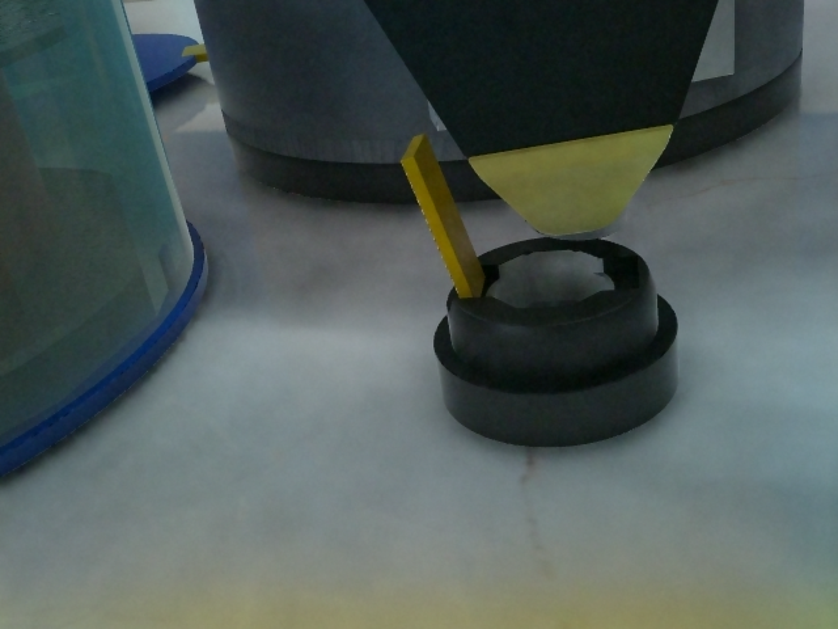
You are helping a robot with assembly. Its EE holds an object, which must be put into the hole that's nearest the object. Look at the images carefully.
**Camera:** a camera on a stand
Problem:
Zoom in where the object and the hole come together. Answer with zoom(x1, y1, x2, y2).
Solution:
zoom(410, 60, 780, 430)
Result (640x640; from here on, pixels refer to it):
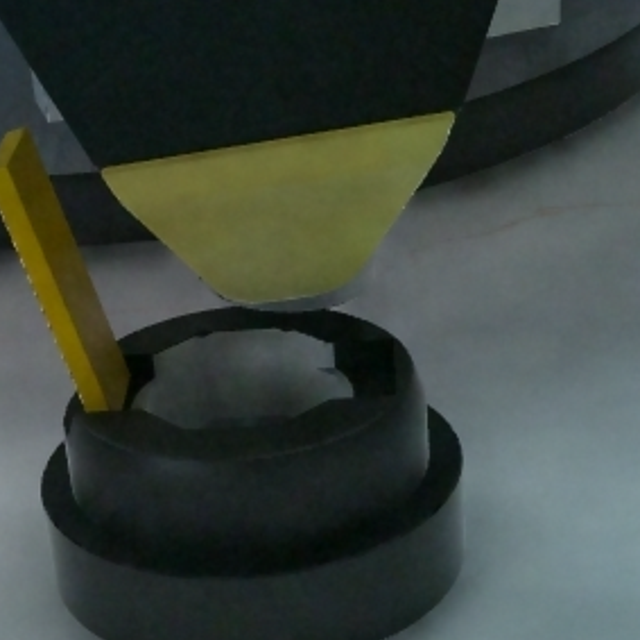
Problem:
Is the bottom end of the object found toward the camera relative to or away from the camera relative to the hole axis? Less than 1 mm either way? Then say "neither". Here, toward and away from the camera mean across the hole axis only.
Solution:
Away
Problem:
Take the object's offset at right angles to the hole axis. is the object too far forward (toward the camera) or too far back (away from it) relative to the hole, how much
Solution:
too far back, 15.8 mm
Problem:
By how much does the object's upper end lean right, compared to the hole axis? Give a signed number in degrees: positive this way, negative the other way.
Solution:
5.5
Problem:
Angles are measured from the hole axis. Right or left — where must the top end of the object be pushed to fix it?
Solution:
It must be pushed to the left.
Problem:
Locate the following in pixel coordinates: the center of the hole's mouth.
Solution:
[253, 373]
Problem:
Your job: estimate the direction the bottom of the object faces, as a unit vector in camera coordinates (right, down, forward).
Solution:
[0.06, 0.87, 0.48]
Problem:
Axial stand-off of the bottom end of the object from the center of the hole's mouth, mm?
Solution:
5.4 mm
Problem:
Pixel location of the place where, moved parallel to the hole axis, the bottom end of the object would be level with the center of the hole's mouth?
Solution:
[289, 315]
